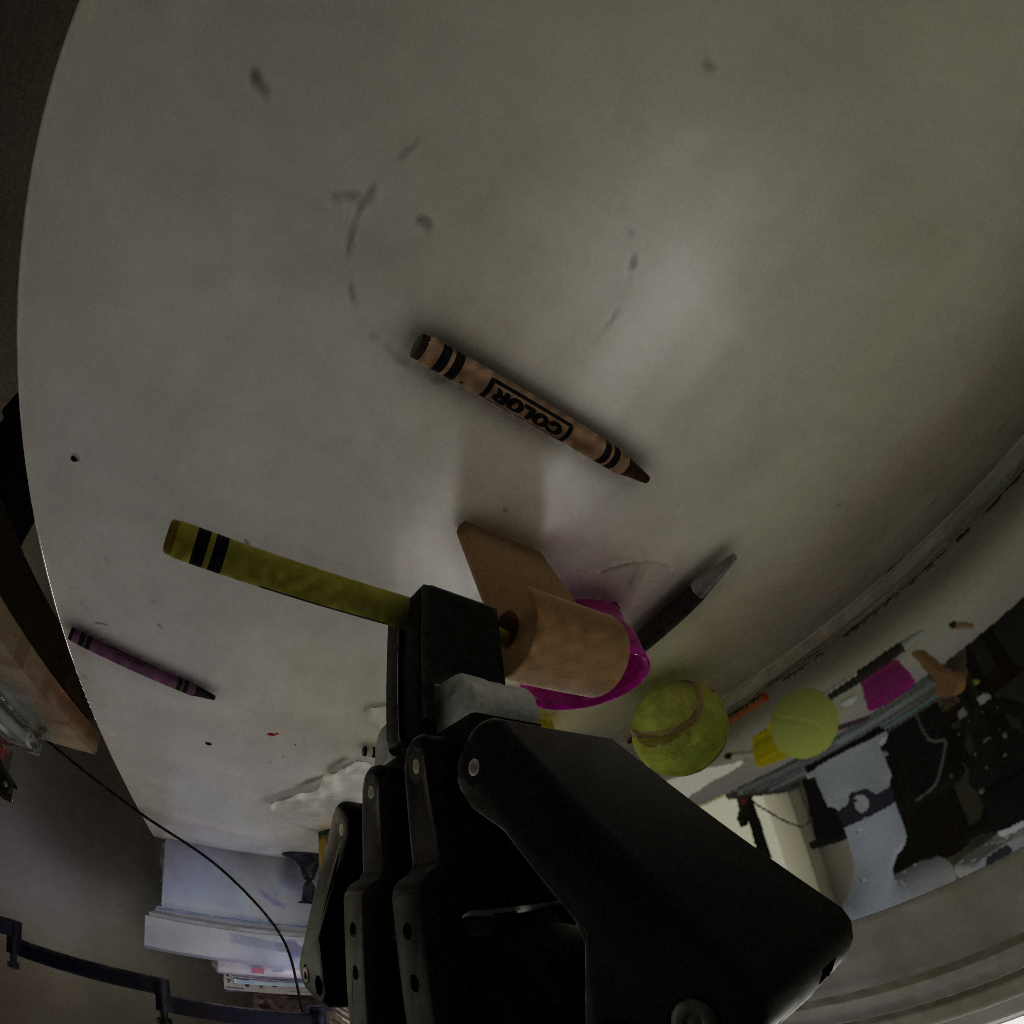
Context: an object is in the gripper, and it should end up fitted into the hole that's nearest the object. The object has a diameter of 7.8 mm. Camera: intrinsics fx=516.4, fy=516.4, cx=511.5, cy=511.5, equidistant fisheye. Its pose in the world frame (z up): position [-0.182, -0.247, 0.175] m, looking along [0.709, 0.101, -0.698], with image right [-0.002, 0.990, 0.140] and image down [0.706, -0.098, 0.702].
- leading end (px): (505, 639)
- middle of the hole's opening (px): (505, 630)
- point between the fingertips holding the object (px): (441, 613)
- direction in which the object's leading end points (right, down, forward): [0.78, 0.33, 0.53]
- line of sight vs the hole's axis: 55.2°
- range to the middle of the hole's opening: 14.2 cm
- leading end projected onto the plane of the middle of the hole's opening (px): (508, 640)
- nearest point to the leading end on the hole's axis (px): (502, 629)
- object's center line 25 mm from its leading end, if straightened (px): (424, 615)

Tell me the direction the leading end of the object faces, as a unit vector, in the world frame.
[0.61, 0.79, -0.03]

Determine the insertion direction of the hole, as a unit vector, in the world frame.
[0.61, 0.79, 0.00]

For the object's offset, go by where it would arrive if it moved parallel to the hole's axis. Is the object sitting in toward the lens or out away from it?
in

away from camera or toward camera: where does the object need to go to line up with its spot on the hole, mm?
away from camera, 2.7 mm

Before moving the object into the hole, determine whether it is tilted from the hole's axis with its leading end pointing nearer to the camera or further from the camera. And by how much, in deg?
1.1° further

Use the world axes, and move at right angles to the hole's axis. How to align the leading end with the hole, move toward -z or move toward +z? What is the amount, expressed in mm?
3.5 mm -z

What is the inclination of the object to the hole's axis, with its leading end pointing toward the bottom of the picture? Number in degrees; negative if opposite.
-1.3

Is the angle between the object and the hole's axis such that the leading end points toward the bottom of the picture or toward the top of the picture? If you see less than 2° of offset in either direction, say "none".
none
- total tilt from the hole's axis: 1.7°
